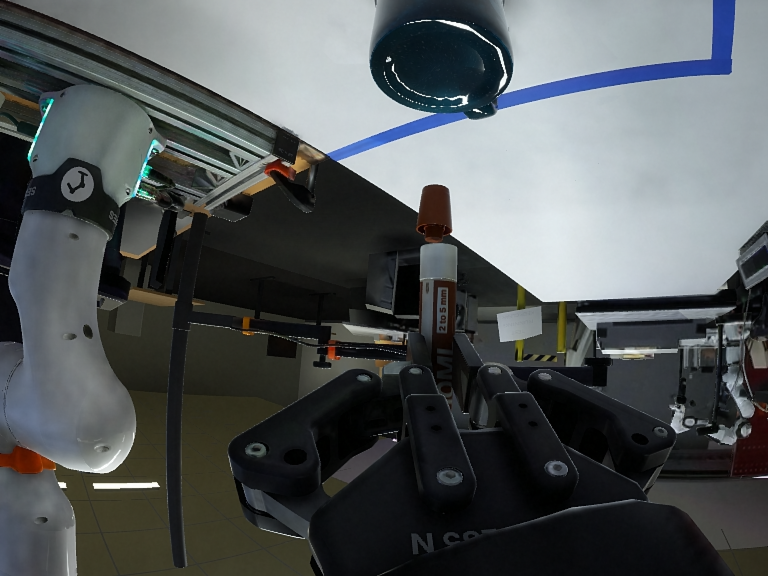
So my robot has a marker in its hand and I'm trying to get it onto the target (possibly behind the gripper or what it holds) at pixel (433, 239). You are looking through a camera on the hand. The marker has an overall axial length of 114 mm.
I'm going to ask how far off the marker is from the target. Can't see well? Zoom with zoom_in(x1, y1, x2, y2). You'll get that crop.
zoom_in(380, 210, 490, 320)
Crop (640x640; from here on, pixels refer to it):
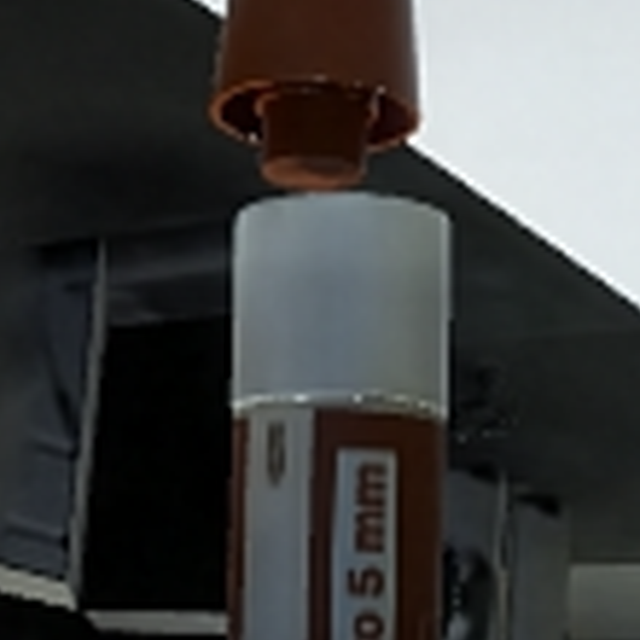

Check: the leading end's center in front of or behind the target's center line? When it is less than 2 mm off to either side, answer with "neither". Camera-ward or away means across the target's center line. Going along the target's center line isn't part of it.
in front

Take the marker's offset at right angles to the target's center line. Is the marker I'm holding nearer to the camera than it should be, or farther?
It's nearer than it should be.

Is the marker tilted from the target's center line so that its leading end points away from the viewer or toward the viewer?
toward

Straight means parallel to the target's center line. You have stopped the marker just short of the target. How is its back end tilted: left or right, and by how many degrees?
Right, 1.9°

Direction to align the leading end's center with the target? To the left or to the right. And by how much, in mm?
left, 3 mm

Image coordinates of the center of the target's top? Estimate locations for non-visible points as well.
(313, 173)

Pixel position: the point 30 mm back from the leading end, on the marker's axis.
(335, 578)

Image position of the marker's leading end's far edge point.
(340, 242)

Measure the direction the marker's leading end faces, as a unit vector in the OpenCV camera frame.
[0.04, -0.99, 0.13]

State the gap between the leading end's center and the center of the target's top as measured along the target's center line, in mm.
6 mm

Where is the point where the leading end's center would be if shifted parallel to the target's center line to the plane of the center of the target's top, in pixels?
(345, 152)

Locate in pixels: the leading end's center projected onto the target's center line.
(310, 237)
